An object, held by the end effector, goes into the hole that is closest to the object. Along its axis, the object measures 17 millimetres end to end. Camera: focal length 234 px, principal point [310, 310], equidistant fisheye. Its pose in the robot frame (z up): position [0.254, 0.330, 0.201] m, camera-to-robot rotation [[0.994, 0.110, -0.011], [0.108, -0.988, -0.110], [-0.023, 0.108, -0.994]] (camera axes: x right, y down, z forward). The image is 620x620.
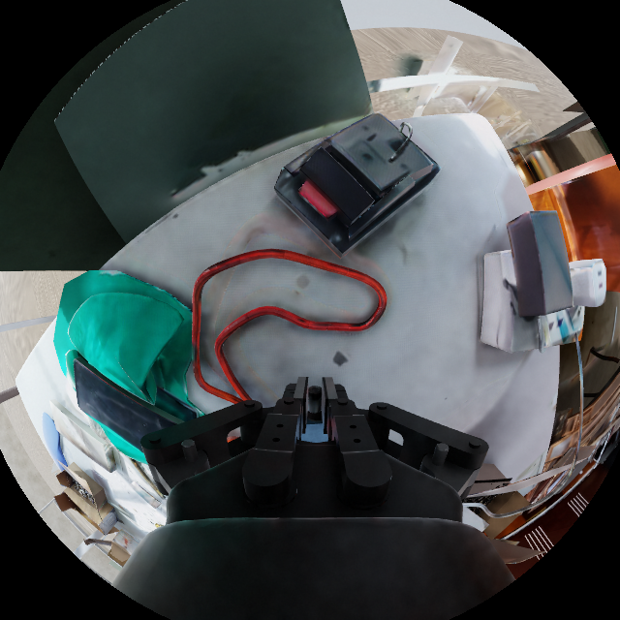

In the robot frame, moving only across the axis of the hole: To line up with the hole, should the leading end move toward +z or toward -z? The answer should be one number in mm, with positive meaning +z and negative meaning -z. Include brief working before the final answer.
Move to the right ≈ 2.1 mm, along [1.00, 0.08, 0.02]
Move further from the camera ≈ -2.4 mm, along [0.02, 0.00, -1.00]
z: 2.1 × 0.02 + -2.4 × -1.0 = 2.4 mm
Answer: 2.4
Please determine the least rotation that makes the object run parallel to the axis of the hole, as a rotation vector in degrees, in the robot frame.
[-7, -1, 0]
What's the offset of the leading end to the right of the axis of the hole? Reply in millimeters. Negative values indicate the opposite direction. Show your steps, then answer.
Leading end at [314, 410], hole at [317, 415]
Gap along the axis ≈ 2.6 mm
Pushed straight in, it lands at [314, 413]
Its miss has a component of 3.0 px to the left
Scale that way ≈ 1.45 px/mm
Offset = 3.0 / 1.45 = 2.1 mm
Answer: -2.1
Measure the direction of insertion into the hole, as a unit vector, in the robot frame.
[0.08, -1.00, 0.00]
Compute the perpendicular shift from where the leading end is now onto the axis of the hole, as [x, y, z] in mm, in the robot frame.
[2.0, 0.2, 2.4]
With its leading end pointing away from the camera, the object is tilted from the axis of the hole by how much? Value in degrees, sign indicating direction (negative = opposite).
7
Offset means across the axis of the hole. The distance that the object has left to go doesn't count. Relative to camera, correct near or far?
Near
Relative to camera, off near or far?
Far
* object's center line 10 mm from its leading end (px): [314, 398]
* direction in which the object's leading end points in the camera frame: [-0.02, 0.97, 0.23]
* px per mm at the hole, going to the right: 1.5
